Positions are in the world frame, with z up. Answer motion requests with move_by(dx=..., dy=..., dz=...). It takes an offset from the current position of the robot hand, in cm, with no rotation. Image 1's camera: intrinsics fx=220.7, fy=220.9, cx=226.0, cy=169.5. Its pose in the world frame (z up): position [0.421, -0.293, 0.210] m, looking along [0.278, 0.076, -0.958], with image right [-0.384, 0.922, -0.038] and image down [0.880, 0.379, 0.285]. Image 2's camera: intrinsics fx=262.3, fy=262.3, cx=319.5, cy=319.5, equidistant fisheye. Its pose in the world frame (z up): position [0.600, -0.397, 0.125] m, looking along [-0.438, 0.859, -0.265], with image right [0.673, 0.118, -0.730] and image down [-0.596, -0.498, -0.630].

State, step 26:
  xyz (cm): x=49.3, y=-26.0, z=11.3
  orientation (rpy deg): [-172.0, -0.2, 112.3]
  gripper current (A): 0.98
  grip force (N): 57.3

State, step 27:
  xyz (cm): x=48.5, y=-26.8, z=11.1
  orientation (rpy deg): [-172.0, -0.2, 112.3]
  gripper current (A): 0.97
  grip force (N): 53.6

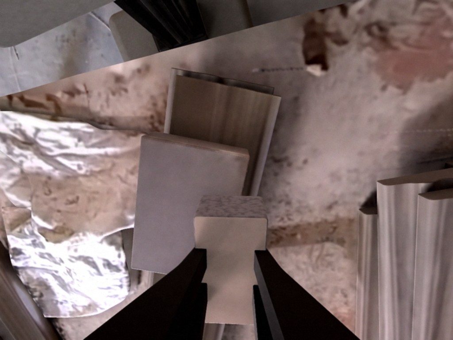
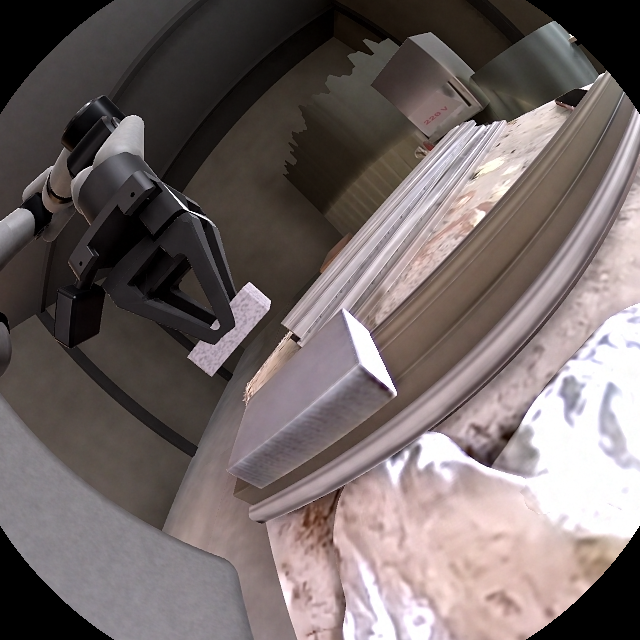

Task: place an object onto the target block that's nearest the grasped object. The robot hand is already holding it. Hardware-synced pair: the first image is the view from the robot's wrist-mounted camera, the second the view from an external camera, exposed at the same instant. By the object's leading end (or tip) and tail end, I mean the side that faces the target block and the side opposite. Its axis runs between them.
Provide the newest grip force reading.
53.6 N
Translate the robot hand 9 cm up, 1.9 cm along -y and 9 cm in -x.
move_by(dx=-9.0, dy=-1.9, dz=9.0)
